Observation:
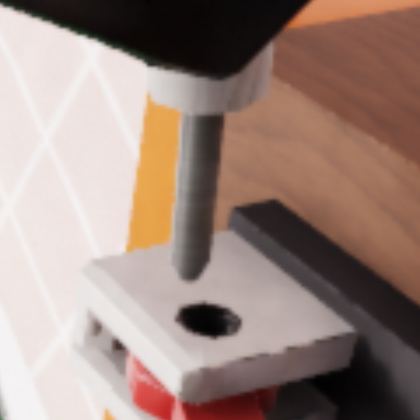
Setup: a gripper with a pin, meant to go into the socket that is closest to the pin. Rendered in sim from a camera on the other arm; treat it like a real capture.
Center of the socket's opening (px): x=208, y=320
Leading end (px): x=188, y=277
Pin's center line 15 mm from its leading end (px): x=197, y=173
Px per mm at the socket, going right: 8.1
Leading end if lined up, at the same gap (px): x=215, y=281

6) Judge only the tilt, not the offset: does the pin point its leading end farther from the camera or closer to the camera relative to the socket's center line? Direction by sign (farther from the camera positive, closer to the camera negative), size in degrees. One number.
1.9

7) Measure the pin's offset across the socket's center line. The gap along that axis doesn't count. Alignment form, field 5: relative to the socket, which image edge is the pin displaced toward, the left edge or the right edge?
Left edge

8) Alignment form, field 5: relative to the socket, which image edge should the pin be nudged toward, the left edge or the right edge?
Right edge
